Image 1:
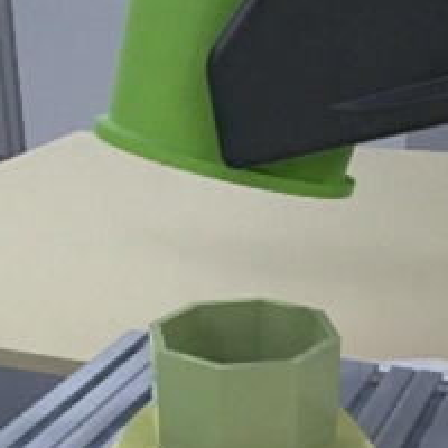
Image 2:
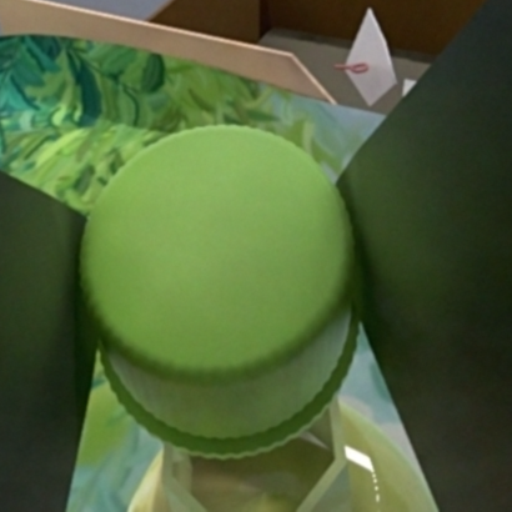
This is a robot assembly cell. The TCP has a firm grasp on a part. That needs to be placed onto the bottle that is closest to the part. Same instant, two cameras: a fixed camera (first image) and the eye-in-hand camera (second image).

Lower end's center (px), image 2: [228, 310]
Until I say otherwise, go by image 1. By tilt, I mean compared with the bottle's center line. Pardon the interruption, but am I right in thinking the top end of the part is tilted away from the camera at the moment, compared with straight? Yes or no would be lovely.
Yes
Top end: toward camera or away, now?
away
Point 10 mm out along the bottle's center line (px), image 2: [244, 390]
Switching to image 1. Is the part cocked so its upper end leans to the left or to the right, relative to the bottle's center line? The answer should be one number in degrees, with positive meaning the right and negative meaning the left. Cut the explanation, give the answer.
14
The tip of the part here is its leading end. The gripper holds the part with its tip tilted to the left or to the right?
The tip is tilted to the left.
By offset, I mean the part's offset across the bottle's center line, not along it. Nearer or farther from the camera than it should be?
nearer
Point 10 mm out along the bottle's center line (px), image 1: [243, 258]
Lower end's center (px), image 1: [222, 161]
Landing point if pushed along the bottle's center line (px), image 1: [223, 332]
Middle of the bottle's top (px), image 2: [253, 433]
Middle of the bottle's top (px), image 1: [242, 330]
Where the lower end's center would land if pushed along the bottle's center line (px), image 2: [250, 414]
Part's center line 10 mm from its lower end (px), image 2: [222, 274]
